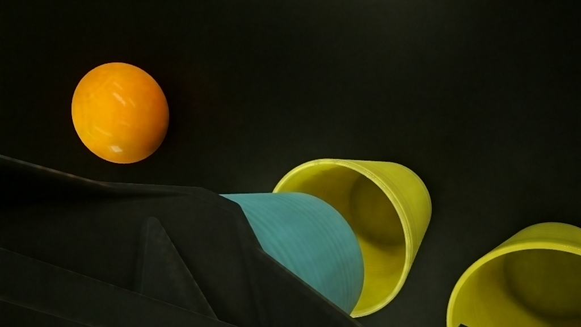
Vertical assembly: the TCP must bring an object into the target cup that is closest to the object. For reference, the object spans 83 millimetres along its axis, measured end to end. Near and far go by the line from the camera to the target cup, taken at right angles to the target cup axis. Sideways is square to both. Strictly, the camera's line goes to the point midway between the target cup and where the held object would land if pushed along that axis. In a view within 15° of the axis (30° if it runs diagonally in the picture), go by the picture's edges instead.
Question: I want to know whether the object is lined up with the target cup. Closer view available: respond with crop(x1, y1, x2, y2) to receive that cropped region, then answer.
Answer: crop(220, 27, 520, 327)
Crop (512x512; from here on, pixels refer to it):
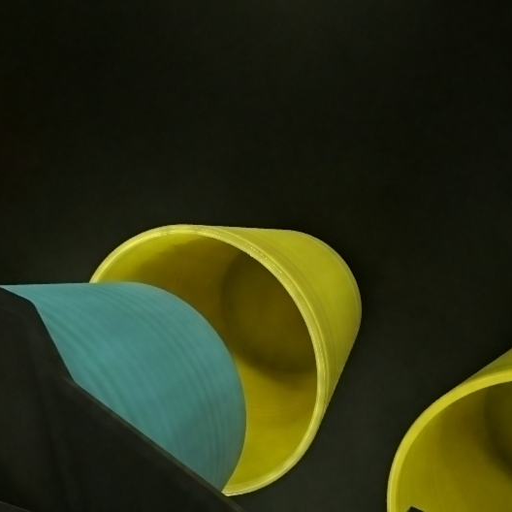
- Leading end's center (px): x=139, y=397
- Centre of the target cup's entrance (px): x=189, y=362
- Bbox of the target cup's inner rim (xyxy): [82, 233, 316, 488]
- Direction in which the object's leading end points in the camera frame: [0.52, -0.11, 0.85]
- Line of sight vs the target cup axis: 31°
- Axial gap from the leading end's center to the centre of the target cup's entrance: 40.8 mm
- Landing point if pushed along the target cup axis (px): x=211, y=352
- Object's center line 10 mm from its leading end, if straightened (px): x=117, y=410
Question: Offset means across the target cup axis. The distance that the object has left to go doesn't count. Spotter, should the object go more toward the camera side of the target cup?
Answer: No
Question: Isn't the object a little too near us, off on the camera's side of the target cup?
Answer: Yes
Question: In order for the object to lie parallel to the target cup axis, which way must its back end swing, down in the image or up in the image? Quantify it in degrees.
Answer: 1° down
